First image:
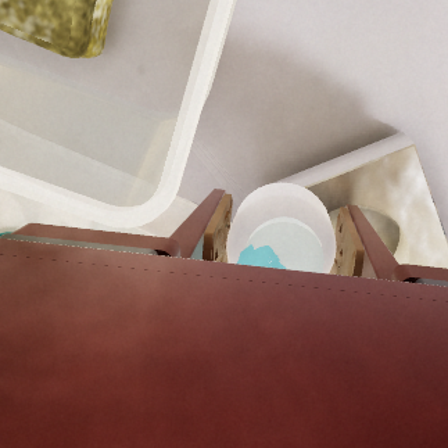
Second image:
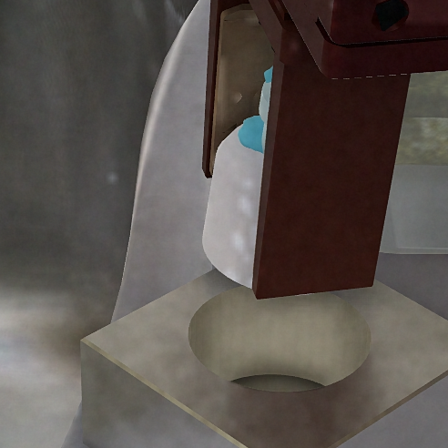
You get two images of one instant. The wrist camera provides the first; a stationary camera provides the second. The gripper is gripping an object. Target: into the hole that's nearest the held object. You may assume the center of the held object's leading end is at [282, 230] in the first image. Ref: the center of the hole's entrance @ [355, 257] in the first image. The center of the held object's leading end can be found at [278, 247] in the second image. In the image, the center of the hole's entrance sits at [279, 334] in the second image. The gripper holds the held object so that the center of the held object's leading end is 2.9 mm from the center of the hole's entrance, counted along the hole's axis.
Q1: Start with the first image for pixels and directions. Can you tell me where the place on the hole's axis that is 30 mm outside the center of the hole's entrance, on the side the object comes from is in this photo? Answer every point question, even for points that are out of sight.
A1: [361, 298]
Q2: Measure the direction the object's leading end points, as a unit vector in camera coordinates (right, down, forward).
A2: [-0.04, -0.24, 0.97]
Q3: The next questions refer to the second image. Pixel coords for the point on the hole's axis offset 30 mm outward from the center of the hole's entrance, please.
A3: [286, 202]
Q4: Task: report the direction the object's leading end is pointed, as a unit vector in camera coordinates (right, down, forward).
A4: [-0.15, 0.80, 0.58]
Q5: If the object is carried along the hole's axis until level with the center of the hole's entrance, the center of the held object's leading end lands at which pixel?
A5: [277, 259]
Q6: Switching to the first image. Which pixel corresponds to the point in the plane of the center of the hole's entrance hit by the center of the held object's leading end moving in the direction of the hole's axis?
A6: [283, 228]
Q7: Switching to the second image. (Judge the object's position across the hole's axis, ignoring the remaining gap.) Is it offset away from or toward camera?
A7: Away
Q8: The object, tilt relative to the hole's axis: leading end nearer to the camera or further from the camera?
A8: further
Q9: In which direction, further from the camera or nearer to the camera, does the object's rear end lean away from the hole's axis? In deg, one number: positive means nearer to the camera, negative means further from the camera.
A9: 2
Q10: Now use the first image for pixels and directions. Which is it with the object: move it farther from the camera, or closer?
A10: Move it farther from the camera, 8.8 mm.
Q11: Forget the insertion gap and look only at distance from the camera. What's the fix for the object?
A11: Move it away from the camera.
